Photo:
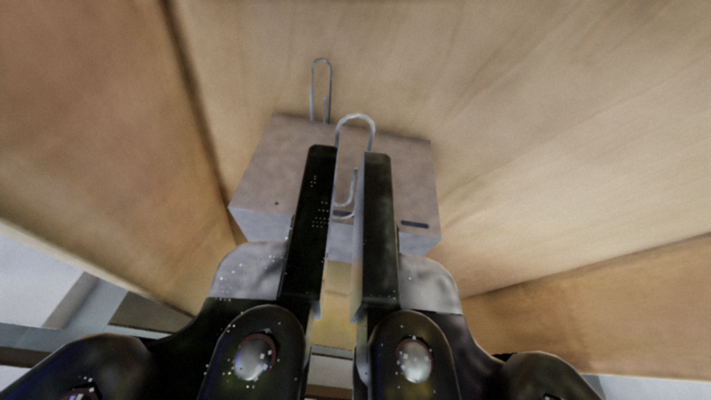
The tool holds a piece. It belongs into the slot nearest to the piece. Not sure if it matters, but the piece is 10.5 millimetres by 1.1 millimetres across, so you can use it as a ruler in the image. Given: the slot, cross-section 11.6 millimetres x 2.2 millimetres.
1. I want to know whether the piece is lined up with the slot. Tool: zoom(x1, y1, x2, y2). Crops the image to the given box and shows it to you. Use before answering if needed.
zoom(280, 160, 380, 260)
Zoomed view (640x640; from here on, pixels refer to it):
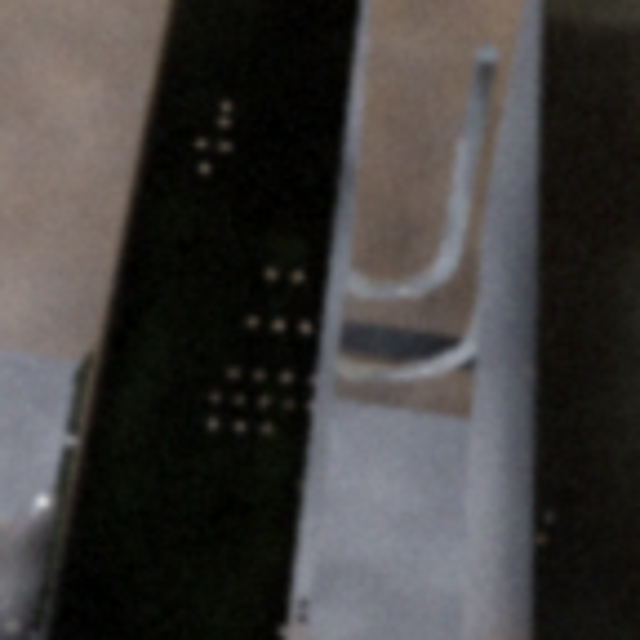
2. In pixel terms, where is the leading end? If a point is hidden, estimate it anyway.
(391, 378)
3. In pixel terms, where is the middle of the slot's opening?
(428, 348)
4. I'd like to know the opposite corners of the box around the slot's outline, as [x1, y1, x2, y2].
[336, 322, 519, 373]
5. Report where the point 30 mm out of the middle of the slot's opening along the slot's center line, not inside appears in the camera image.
(491, 24)
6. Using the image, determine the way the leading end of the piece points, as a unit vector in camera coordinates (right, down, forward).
[-0.11, 0.52, 0.85]
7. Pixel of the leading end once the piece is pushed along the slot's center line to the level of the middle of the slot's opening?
(389, 392)
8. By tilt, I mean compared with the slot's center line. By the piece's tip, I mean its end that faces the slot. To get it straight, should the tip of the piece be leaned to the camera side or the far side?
Lean it 2° to the camera side.
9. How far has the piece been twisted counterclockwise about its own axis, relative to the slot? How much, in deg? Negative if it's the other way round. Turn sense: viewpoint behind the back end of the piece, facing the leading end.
12
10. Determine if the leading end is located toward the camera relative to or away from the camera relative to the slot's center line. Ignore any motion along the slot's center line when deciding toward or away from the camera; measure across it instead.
toward
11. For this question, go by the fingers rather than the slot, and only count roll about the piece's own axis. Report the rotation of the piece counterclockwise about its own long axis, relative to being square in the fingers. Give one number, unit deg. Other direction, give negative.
8
